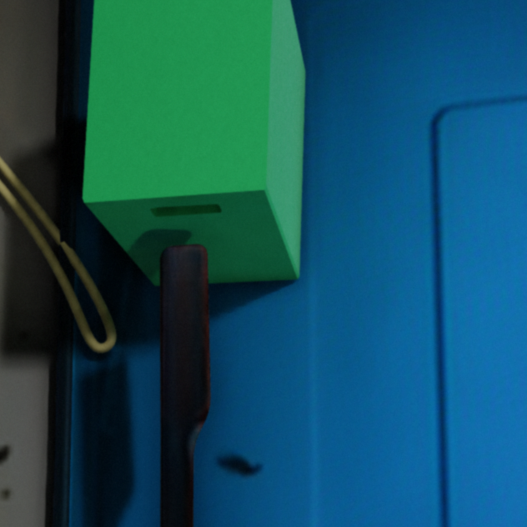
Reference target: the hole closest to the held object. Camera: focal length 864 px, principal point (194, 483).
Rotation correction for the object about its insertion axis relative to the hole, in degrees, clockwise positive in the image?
-31
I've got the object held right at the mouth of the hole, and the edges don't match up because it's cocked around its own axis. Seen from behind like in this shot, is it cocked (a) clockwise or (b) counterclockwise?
a
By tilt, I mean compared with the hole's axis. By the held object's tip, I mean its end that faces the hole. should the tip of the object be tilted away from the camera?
yes
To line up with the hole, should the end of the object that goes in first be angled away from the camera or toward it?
away
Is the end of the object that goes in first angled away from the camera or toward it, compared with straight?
toward
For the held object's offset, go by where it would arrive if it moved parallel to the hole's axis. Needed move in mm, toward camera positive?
2.2 mm
